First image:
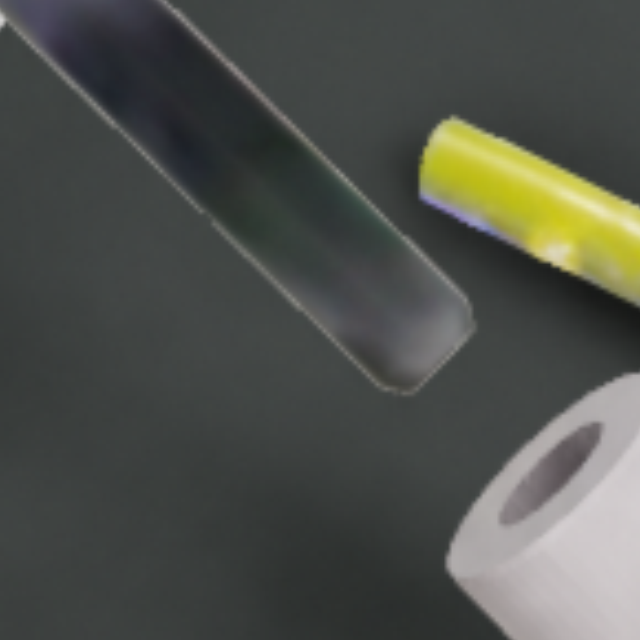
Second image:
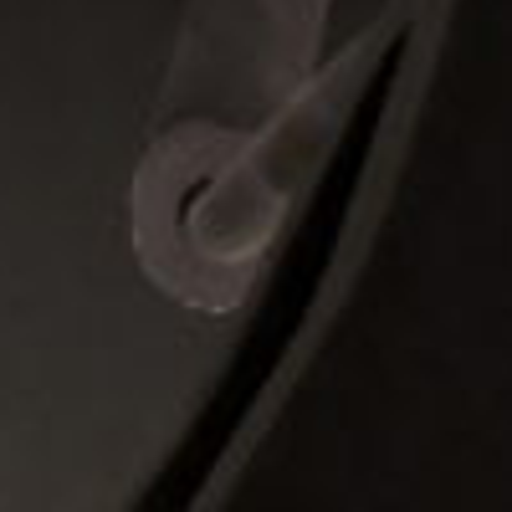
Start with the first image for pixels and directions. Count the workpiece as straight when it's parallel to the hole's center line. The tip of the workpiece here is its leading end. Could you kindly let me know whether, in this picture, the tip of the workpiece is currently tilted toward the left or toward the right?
The tip is tilted toward the right.
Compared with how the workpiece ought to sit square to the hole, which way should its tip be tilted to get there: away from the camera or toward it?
Away from the camera
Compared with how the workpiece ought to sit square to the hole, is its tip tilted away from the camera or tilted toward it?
Toward it
